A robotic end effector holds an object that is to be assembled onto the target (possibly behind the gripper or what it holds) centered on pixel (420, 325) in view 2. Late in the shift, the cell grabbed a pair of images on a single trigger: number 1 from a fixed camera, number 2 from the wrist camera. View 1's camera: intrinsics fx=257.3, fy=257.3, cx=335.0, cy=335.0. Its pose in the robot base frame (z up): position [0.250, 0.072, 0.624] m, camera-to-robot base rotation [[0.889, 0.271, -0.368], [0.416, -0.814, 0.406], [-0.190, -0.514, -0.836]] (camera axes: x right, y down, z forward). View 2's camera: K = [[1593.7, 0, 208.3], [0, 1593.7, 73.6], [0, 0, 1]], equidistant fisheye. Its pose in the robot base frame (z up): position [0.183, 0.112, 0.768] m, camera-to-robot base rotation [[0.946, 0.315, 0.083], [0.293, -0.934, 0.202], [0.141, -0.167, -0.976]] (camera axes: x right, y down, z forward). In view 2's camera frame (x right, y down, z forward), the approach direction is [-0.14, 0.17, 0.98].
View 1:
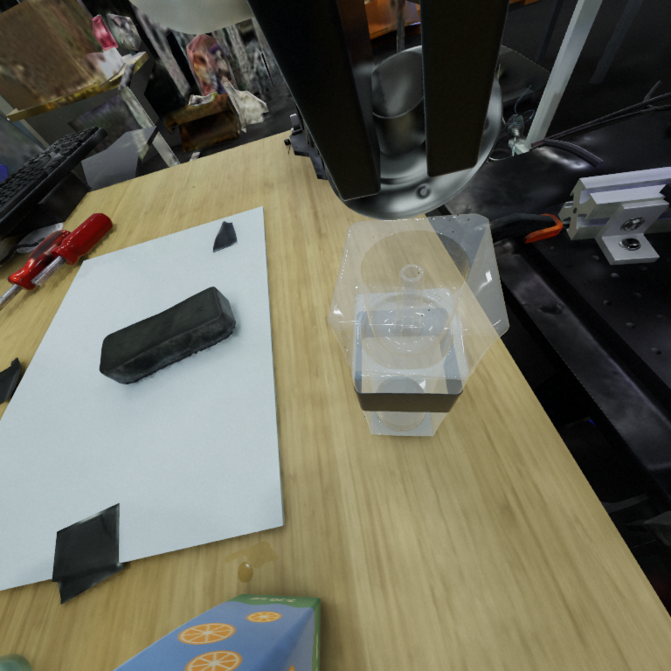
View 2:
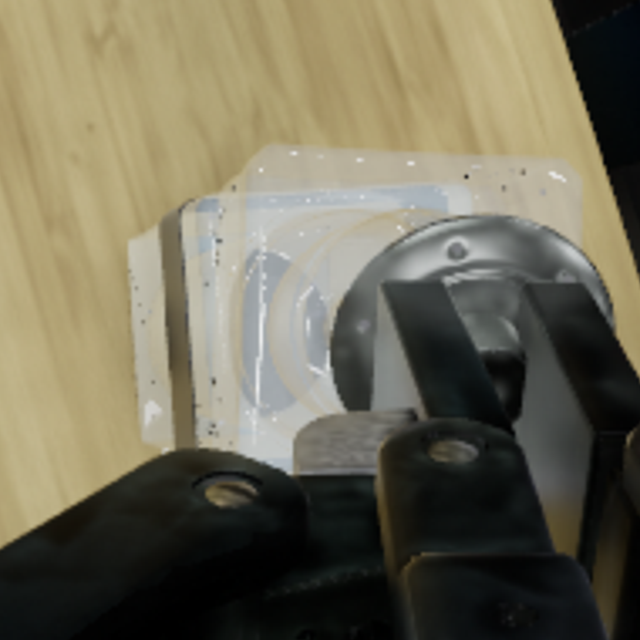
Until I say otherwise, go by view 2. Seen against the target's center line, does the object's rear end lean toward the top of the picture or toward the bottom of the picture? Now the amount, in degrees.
28.5 degrees down

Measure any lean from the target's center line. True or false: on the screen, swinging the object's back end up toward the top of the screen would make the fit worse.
False

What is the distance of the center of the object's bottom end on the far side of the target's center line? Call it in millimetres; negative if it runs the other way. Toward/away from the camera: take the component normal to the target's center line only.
-4

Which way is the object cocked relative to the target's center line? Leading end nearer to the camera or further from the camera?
further

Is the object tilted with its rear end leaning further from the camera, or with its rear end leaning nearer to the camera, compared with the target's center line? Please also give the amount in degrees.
8.4 degrees nearer

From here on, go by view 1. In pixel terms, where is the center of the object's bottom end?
(403, 136)

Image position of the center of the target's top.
(412, 263)

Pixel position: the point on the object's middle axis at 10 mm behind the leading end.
(397, 85)

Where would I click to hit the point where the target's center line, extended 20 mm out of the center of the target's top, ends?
(417, 200)

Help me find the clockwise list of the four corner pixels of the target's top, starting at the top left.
(348, 219), (488, 210), (513, 332), (324, 325)

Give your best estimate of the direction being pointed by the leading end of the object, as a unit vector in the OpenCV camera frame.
[0.35, 0.04, 0.94]

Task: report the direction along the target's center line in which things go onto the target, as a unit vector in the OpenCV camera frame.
[0.19, 0.51, 0.84]

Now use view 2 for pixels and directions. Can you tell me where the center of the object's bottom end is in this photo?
(473, 345)

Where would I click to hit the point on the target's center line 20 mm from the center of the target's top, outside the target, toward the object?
(465, 323)

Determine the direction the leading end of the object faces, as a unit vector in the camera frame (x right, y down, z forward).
[0.00, -0.32, 0.95]

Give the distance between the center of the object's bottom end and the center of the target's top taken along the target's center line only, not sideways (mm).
34

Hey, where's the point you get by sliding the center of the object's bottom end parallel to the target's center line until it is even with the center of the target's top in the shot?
(393, 345)

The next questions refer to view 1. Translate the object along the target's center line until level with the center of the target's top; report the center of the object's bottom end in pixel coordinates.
(399, 270)

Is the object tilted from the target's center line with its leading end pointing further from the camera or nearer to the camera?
further
